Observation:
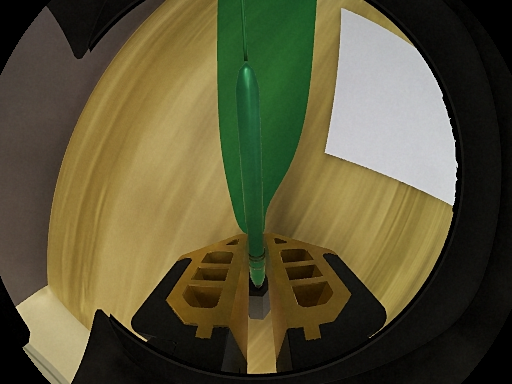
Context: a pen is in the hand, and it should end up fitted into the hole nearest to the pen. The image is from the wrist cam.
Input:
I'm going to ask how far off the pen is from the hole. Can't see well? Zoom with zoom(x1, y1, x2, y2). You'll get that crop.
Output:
zoom(210, 250, 310, 350)
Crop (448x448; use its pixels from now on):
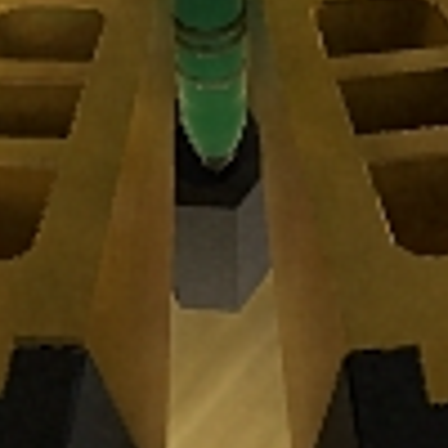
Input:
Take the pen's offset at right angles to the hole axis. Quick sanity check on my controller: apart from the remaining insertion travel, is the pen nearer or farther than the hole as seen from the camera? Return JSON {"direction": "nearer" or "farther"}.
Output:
{"direction": "nearer"}
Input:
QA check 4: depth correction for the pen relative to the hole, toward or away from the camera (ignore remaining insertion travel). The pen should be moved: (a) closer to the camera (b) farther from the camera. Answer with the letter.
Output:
b
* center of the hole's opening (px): x=204, y=152
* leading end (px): x=217, y=166
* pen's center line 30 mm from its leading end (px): x=210, y=56
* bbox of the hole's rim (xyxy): [164, 119, 244, 186]
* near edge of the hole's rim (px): x=206, y=187
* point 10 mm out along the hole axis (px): x=201, y=119
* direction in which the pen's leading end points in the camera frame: [0.04, 0.83, 0.56]
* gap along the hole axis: 1.3 mm
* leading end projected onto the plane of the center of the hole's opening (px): x=217, y=170
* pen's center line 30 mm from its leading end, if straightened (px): x=210, y=54
